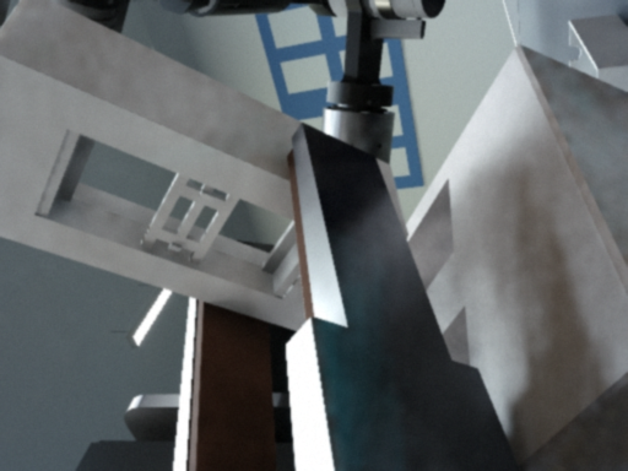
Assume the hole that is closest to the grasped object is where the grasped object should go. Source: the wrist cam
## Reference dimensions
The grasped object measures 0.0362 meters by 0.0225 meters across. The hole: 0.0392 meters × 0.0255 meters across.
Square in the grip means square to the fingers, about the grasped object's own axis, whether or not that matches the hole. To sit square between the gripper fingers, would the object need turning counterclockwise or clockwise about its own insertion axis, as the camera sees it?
Clockwise
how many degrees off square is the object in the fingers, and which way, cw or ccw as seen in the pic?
3° ccw
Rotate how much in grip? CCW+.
-3°
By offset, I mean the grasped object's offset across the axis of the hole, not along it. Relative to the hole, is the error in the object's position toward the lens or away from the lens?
Toward the lens
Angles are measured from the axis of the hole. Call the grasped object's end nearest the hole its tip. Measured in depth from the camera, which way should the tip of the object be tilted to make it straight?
Toward the camera
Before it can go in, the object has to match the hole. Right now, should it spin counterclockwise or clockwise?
clockwise
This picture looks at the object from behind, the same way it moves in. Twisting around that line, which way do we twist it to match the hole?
Clockwise.
